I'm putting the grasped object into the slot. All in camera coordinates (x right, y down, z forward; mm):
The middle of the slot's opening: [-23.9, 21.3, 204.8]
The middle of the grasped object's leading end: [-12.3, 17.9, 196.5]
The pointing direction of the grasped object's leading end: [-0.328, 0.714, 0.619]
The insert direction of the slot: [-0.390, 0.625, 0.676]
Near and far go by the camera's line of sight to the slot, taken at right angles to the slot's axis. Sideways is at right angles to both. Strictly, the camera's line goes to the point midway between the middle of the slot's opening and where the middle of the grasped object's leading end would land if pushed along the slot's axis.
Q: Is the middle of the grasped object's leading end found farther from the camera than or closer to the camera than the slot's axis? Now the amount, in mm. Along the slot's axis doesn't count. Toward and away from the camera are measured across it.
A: 0.3 mm closer
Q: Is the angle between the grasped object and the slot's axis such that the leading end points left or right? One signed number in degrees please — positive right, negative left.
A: 6
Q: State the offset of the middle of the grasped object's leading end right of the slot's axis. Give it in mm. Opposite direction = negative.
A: 8.1
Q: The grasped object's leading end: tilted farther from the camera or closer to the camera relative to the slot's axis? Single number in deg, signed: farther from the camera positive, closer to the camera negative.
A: -4
